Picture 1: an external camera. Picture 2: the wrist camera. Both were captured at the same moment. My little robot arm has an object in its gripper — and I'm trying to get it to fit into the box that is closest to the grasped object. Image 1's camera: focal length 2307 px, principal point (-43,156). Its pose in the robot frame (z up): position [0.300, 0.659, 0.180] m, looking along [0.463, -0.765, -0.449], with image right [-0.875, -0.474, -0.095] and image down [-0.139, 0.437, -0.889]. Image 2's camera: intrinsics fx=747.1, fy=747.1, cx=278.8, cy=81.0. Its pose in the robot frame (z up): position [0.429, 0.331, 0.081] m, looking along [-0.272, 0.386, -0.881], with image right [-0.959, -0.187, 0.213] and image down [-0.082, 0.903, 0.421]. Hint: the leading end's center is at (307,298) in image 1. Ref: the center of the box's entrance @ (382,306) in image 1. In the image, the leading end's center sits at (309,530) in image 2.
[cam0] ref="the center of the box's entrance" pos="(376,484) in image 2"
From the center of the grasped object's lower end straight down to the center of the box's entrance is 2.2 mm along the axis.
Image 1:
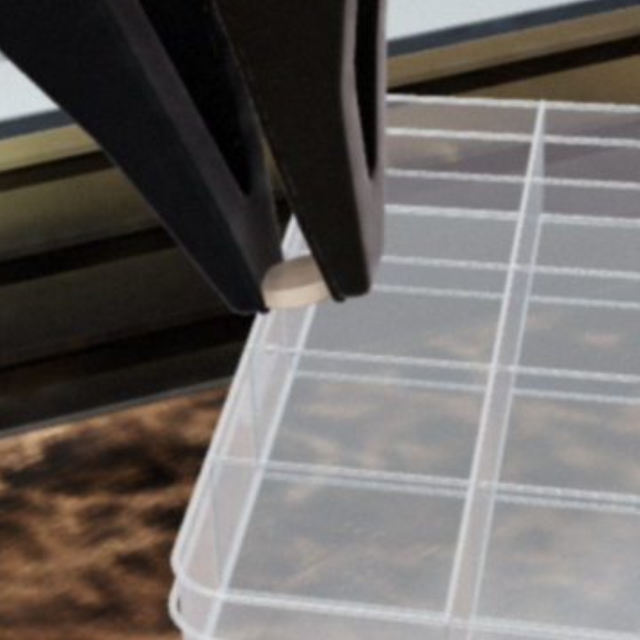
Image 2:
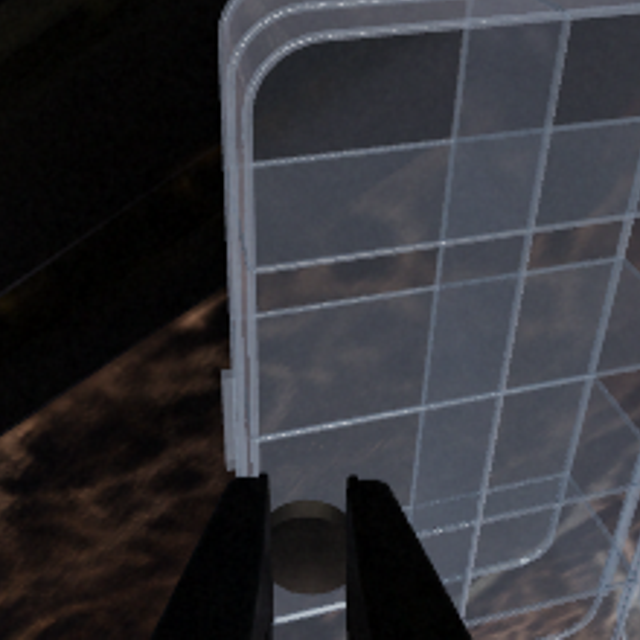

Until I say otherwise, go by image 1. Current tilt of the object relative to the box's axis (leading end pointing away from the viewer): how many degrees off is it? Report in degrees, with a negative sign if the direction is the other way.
-12
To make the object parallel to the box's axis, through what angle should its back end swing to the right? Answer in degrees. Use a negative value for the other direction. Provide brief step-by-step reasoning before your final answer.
Leading end at (307,298)
10 mm back along its center line: (286,227)
If it were straight, that would be at (304,231)
The difference has a component of 18.1 px to the left
At about 7.84 px/mm, that's 18.1 / 7.84 = 2.3 mm
Its back end leans asin(2.3 / 10) = 13° that way, so its leading end points to the right
Final answer: 13
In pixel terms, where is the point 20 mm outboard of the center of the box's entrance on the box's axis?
(380,171)
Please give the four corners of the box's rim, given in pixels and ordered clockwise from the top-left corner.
(284,254), (508,268), (491,364), (251,346)
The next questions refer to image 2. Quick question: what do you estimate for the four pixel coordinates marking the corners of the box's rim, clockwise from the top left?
(259,441), (497,395), (476,521), (262,569)
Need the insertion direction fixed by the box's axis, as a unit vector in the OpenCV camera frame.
[-0.21, -0.42, 0.88]
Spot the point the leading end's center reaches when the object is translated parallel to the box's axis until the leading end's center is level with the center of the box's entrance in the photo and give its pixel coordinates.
(304,514)
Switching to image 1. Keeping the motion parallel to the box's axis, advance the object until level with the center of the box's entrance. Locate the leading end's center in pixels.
(307,312)
